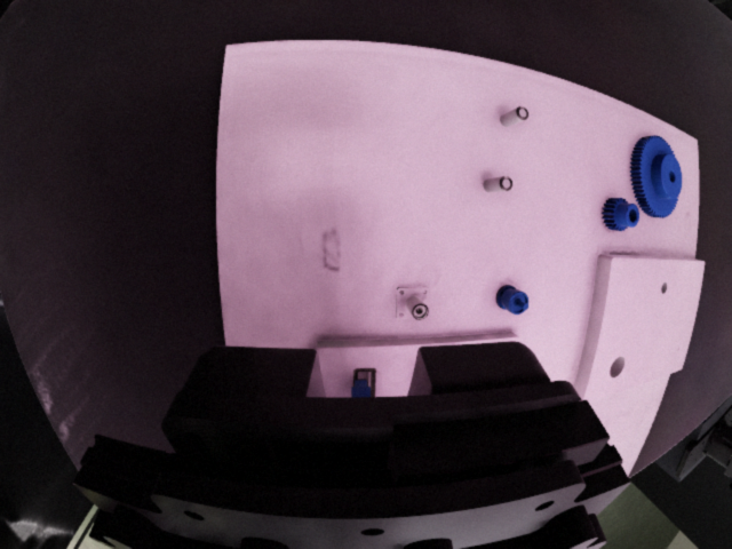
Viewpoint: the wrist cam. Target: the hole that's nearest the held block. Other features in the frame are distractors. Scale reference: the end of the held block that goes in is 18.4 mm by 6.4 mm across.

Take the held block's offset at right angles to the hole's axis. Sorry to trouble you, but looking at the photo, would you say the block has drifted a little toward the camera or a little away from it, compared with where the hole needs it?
away
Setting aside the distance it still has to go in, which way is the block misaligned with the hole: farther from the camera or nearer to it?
Farther
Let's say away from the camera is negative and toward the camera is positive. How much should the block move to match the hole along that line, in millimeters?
+2 mm
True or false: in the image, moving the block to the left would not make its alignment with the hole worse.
False
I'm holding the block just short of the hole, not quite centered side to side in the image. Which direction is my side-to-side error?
Leftward.
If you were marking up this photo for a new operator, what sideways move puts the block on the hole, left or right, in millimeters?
Right, 2 mm
